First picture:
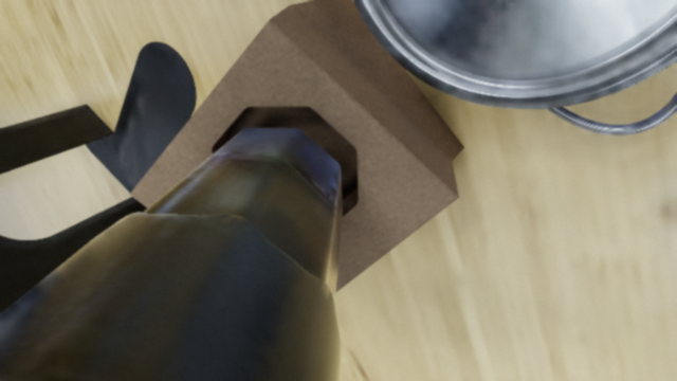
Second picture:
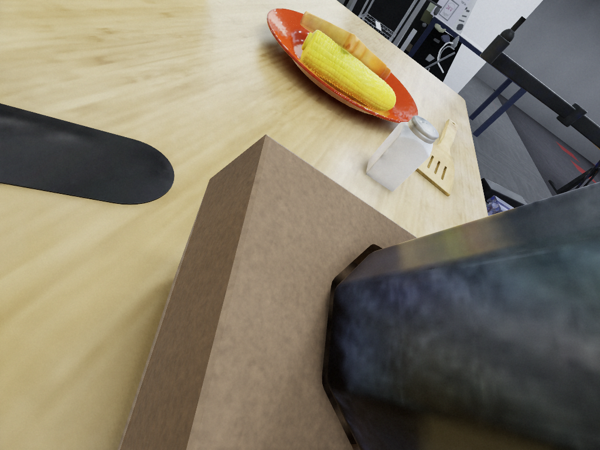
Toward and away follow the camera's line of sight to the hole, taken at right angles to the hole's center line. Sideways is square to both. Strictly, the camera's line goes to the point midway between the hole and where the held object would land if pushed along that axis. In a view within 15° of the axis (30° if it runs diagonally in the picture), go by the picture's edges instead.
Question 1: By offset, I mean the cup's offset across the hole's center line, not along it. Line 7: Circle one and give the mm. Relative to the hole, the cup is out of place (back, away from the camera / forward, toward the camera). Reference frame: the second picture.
Forward, toward the camera, 4.9 mm
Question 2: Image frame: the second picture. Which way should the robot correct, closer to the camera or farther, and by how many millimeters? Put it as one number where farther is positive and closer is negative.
+4.9 mm
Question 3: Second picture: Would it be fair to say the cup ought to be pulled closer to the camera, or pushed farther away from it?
pushed
